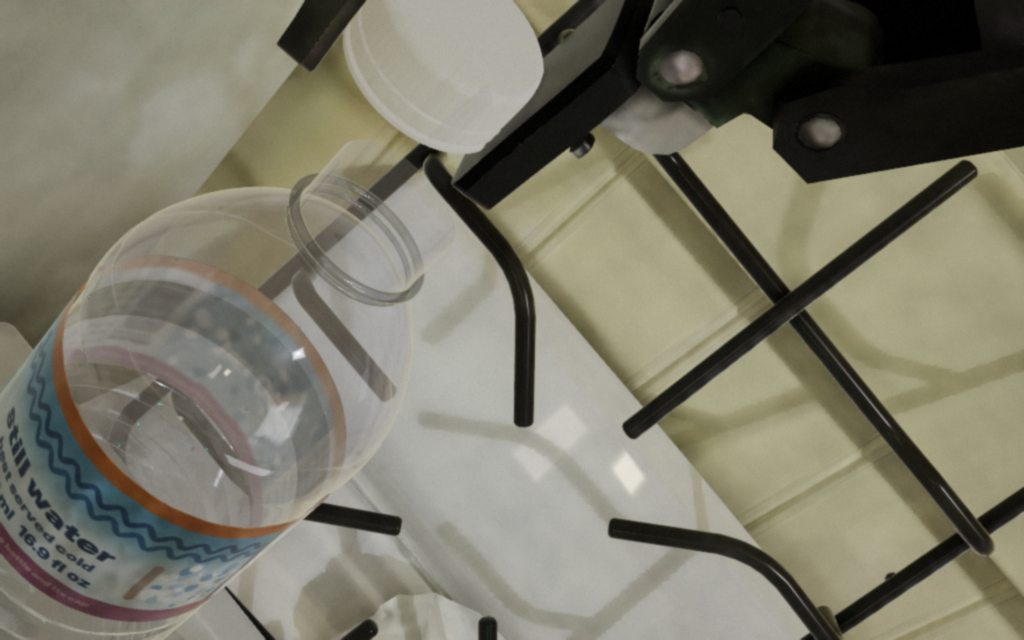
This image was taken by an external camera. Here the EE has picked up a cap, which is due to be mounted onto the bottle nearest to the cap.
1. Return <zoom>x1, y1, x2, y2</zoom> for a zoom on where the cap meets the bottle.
<zoom>50, 0, 540, 490</zoom>
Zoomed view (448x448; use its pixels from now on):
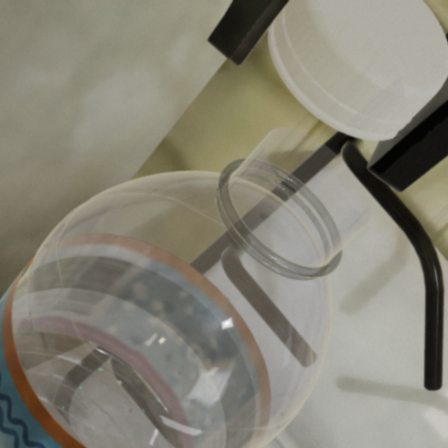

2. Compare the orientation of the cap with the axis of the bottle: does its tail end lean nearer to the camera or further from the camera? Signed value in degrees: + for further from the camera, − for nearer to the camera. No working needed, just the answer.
-15

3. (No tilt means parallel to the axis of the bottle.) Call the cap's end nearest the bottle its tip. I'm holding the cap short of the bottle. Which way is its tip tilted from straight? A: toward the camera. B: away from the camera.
B

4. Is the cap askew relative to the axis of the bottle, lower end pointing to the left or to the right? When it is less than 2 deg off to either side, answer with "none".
none

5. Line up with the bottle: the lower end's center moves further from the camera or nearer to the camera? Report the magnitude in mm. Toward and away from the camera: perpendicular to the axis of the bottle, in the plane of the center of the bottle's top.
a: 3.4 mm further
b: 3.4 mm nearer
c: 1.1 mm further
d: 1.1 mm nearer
a

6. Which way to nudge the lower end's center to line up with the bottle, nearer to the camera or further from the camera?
Further
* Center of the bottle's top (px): [285, 213]
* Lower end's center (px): [344, 69]
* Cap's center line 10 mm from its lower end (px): [376, 30]
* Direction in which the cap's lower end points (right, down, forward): [-0.58, 0.45, 0.68]
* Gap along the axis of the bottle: 30.8 mm
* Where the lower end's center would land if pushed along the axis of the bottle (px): [241, 186]
